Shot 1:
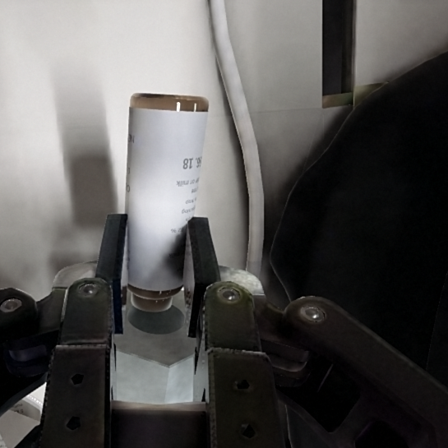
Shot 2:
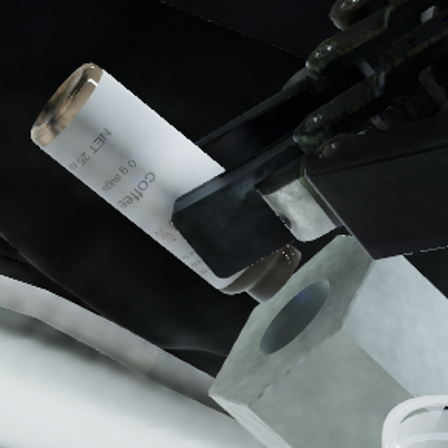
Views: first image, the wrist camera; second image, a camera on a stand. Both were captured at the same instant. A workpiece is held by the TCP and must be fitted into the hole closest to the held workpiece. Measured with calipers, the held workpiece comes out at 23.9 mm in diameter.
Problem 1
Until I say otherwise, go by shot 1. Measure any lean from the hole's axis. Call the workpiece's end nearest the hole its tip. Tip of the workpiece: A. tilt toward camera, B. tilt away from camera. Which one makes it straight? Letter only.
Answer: B

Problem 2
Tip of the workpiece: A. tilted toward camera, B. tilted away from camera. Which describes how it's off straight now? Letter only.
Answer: A

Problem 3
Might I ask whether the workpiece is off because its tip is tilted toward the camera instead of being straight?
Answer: Yes

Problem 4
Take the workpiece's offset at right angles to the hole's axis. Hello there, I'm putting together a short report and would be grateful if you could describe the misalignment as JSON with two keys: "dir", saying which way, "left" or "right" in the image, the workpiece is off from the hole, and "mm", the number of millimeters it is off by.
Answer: {"dir": "left", "mm": 3}

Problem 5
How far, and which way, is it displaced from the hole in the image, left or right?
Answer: 3 mm left

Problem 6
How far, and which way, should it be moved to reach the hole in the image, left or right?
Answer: 3 mm right

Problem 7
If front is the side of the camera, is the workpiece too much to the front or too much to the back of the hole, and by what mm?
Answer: Too much to the front, 7 mm.
